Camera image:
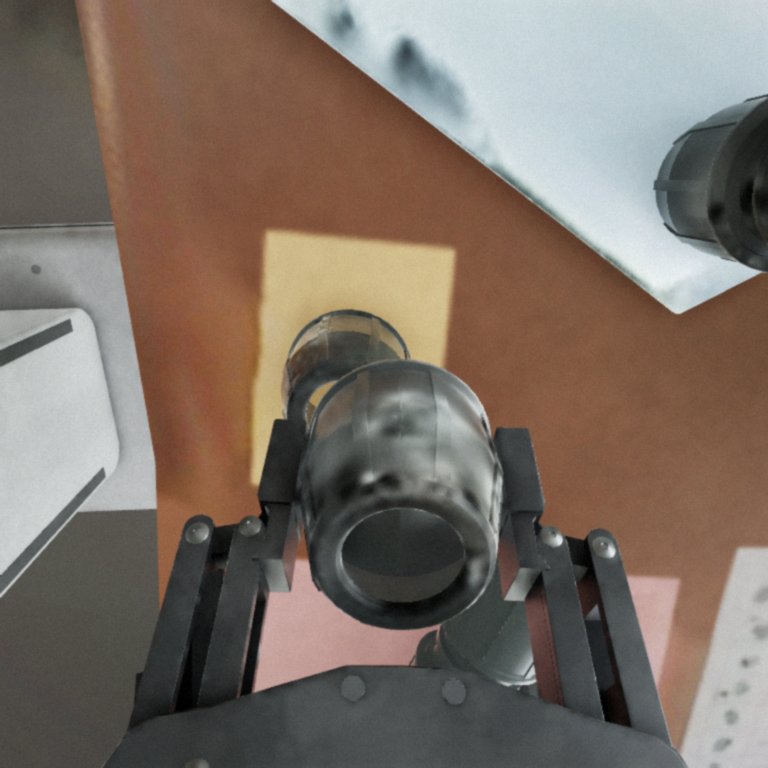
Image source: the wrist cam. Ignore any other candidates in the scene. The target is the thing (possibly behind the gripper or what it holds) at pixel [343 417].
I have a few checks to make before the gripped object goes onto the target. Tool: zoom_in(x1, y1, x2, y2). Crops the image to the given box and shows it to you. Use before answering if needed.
zoom_in(220, 260, 590, 630)
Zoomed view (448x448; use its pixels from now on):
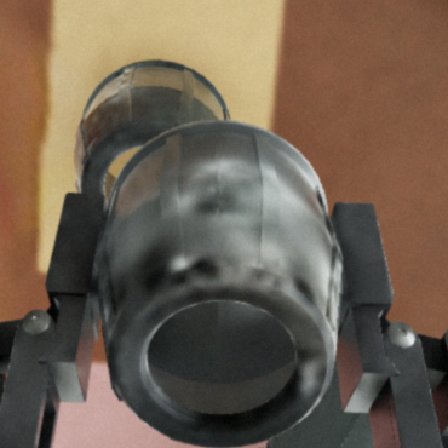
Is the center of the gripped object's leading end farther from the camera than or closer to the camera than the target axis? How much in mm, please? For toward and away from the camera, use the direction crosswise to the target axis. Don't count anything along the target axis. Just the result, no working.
closer, 3.2 mm
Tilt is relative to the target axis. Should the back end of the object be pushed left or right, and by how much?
Right, 1.7°
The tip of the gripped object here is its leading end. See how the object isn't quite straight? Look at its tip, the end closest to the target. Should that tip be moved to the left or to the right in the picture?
Left
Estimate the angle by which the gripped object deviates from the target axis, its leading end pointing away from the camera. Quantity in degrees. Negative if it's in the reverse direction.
-3.0
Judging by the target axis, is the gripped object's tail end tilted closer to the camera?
no
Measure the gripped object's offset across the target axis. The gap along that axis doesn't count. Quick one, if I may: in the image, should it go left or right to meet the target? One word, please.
left
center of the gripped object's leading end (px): (216, 221)
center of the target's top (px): (149, 191)
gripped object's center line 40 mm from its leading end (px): (220, 342)
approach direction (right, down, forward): [-0.02, -0.34, 0.94]
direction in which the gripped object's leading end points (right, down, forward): [0.01, -0.38, 0.92]
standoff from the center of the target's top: 23.6 mm
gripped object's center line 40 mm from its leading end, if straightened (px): (228, 332)
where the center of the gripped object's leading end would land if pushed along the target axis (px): (212, 179)
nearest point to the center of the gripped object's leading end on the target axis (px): (144, 234)
